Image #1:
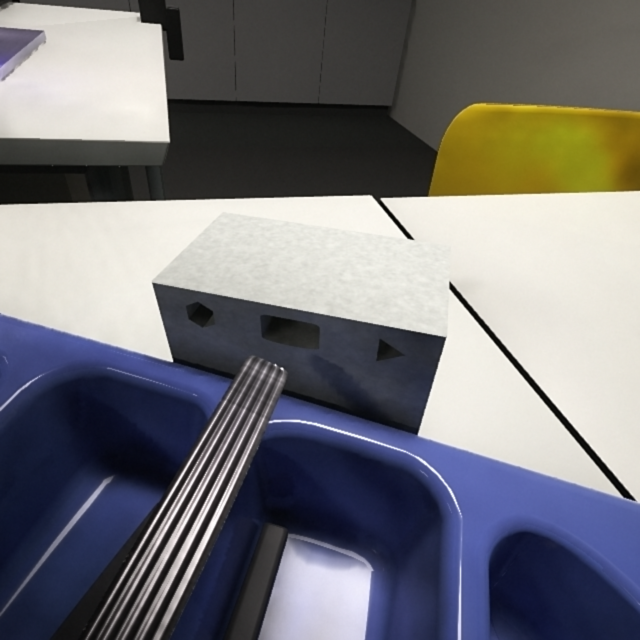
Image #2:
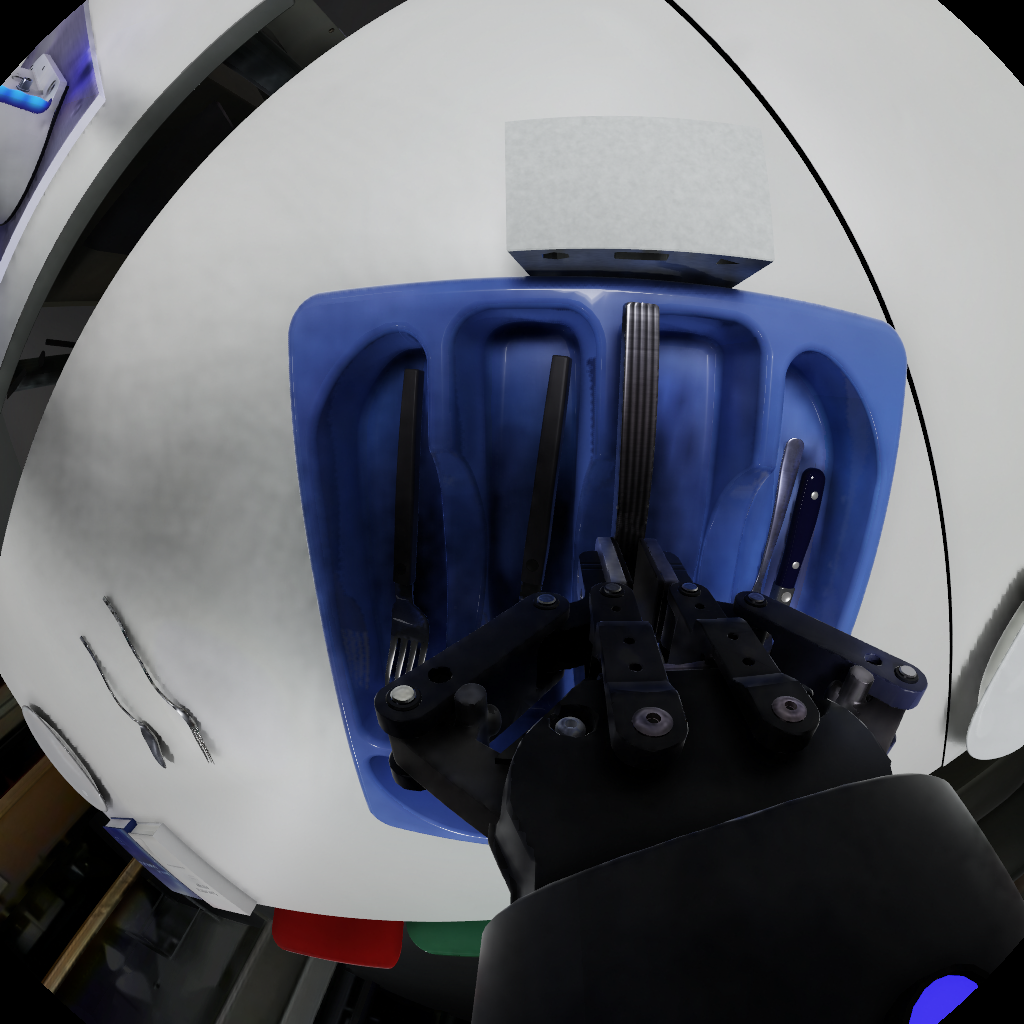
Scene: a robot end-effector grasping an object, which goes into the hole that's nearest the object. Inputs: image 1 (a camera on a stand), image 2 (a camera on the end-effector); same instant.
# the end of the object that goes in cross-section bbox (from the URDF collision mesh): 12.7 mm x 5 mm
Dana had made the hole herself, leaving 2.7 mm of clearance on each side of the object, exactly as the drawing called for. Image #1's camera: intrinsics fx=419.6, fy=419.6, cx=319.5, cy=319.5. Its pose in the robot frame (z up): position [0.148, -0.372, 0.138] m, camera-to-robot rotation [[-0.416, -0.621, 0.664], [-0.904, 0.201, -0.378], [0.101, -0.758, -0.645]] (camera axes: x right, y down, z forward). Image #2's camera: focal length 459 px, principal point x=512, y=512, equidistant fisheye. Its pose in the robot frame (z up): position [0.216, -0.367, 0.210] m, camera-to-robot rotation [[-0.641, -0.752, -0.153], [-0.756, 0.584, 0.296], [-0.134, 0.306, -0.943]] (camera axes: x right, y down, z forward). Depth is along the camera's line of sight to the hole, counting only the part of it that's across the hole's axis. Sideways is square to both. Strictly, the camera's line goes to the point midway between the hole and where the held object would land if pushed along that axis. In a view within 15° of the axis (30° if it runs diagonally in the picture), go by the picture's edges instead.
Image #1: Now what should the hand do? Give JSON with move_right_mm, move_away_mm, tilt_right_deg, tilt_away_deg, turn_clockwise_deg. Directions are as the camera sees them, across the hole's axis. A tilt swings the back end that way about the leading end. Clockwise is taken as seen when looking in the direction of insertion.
{"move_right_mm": 1.2, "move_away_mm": 1.6, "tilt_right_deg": 1, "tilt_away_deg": -1, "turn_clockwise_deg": -19}
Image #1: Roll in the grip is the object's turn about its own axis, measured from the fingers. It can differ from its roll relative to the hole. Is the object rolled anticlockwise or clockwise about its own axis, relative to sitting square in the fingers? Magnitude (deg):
Clockwise, 10.8 deg
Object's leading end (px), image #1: x=267, y=367
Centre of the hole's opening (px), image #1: x=289, y=332
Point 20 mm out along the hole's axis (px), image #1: x=266, y=381
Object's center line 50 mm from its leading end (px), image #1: x=162, y=567
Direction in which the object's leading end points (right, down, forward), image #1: [0.28, -0.61, 0.74]
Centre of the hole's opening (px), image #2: x=641, y=256
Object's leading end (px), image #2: x=641, y=303
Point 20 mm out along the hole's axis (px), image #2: x=642, y=313
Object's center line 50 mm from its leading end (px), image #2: x=635, y=451
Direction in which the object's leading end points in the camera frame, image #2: [0.00, -0.95, -0.33]
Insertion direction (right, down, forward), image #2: [-0.01, -0.95, -0.31]
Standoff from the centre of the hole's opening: 16.8 mm
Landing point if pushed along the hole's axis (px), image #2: x=640, y=254
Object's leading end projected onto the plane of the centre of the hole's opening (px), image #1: x=287, y=327
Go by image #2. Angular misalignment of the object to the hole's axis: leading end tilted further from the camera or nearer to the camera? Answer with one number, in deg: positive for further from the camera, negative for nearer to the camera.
-0.8
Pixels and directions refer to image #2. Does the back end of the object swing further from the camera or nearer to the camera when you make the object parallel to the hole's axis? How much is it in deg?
Nearer, 0.8 deg
